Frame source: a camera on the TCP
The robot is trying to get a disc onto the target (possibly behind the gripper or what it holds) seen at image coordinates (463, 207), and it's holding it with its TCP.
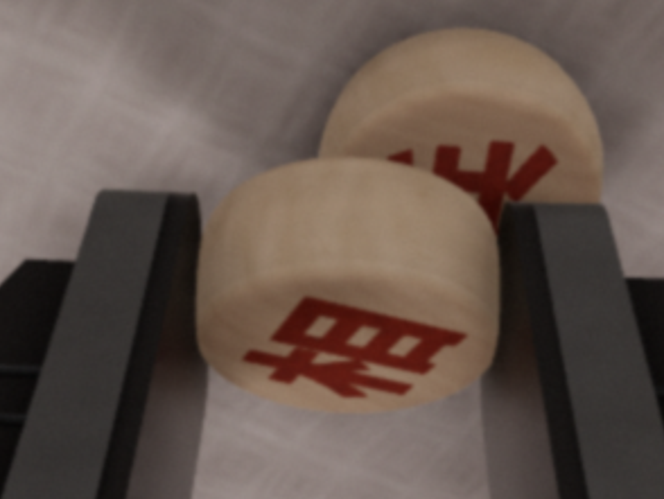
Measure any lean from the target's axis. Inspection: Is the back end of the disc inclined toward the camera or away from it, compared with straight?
The back end is inclined 18° away from the camera.
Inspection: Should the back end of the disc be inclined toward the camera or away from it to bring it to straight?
The back end should be inclined 18° toward the camera.
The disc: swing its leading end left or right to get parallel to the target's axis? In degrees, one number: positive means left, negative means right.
2
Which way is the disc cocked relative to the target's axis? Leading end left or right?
Right
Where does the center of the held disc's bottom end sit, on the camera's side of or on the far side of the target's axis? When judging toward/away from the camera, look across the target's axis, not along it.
Camera's side
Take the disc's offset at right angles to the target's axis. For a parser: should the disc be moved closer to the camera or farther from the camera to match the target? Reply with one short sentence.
It should be moved farther from the camera.
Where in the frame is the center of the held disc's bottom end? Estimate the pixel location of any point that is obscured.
[349, 235]
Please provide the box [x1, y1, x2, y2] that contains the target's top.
[326, 90, 603, 309]
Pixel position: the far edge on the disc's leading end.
[360, 307]
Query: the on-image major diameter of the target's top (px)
277
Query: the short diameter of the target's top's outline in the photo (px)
217
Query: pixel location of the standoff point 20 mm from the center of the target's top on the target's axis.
[483, 378]
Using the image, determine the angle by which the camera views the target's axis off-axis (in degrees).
38
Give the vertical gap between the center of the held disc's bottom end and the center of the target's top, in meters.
0.0046
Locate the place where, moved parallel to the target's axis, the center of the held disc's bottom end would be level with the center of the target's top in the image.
[349, 201]
